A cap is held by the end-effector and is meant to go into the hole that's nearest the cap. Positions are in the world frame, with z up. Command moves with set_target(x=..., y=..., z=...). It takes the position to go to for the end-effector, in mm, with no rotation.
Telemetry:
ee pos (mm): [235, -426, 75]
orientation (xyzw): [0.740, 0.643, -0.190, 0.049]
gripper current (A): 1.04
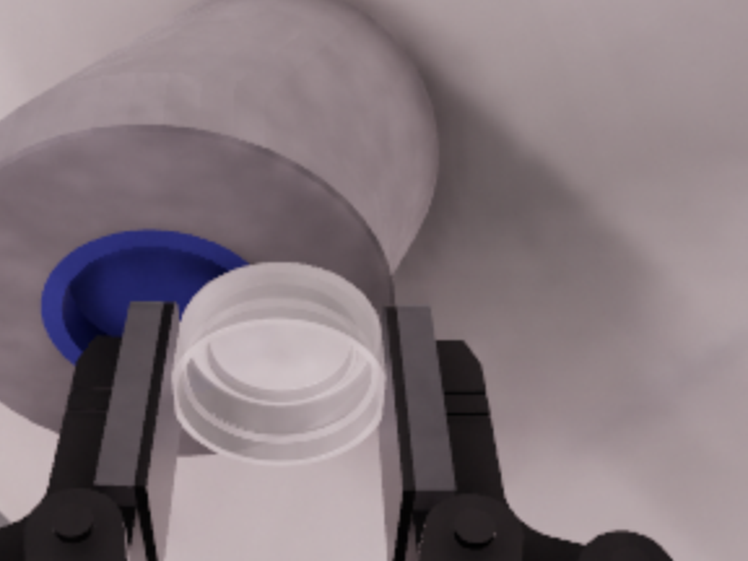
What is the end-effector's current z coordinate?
75 mm
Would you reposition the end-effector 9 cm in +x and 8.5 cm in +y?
set_target(x=325, y=-341, z=75)
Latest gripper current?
1.04 A
